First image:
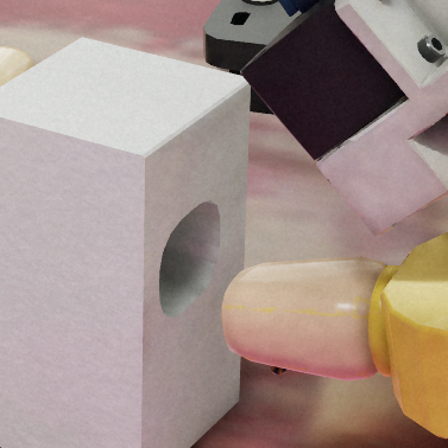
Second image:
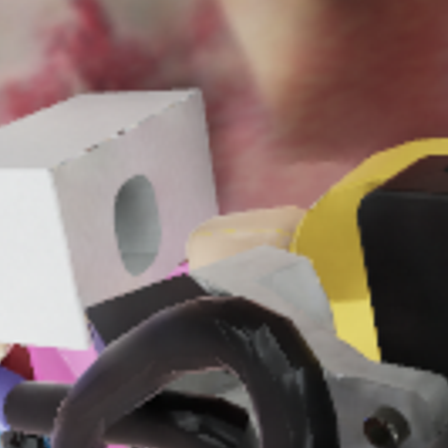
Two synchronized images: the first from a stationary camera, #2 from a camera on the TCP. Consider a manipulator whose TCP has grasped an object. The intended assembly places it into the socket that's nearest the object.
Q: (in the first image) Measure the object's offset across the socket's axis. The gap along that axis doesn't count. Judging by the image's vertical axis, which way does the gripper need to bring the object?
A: Up
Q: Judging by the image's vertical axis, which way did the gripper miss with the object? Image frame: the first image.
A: Down
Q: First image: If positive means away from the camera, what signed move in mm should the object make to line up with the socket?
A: +6.8 mm
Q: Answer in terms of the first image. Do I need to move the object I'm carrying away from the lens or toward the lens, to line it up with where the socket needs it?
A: I need to move it away from the lens.
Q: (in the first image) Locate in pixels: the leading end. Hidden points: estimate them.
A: (236, 310)
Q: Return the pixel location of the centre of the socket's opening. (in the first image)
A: (190, 258)
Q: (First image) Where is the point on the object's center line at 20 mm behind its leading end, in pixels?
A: (319, 315)
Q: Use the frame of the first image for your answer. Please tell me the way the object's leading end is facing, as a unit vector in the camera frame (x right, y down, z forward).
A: [-0.87, -0.03, 0.49]
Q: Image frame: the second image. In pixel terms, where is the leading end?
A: (203, 255)
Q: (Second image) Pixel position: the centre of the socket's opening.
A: (138, 225)
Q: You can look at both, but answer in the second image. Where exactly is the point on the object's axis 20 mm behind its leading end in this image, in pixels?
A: (261, 257)
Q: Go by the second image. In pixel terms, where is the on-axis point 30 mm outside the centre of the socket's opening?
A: (234, 227)
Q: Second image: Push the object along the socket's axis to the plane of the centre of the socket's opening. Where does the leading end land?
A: (149, 253)
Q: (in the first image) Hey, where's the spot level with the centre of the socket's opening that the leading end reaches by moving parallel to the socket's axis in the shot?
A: (167, 289)
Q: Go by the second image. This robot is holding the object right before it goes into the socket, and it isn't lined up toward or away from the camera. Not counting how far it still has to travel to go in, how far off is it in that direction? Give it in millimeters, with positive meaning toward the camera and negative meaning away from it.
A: -6.9 mm
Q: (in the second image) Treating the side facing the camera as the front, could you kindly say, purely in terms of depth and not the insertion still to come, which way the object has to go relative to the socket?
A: Toward the front
